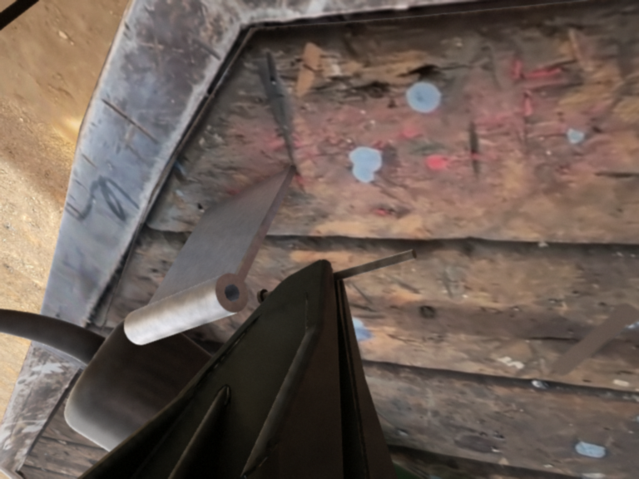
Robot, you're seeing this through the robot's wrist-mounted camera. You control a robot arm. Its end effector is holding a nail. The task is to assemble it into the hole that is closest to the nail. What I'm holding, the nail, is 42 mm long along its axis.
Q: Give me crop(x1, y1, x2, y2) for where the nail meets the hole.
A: crop(160, 190, 400, 430)
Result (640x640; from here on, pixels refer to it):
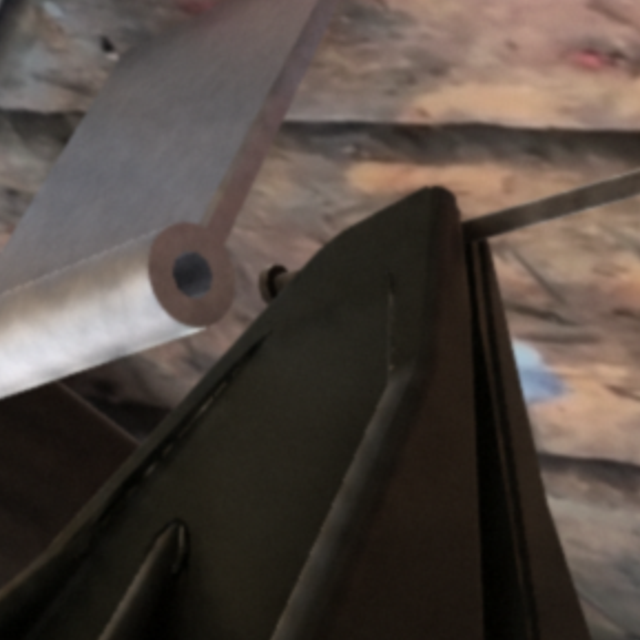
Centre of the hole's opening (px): (192, 274)
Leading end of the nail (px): (272, 288)
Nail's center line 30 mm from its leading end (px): (551, 207)
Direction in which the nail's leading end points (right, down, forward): [-0.80, 0.26, 0.53]
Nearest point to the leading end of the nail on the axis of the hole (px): (297, 235)
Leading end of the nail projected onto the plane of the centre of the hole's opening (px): (166, 325)
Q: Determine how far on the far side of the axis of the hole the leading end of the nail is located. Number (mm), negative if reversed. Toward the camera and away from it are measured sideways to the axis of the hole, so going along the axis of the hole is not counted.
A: -5.1
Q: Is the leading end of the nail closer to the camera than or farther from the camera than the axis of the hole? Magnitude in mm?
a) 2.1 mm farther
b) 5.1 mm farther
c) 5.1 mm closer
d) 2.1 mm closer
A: c
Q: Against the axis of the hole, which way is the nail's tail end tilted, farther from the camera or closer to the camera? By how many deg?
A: Farther, 10.4°
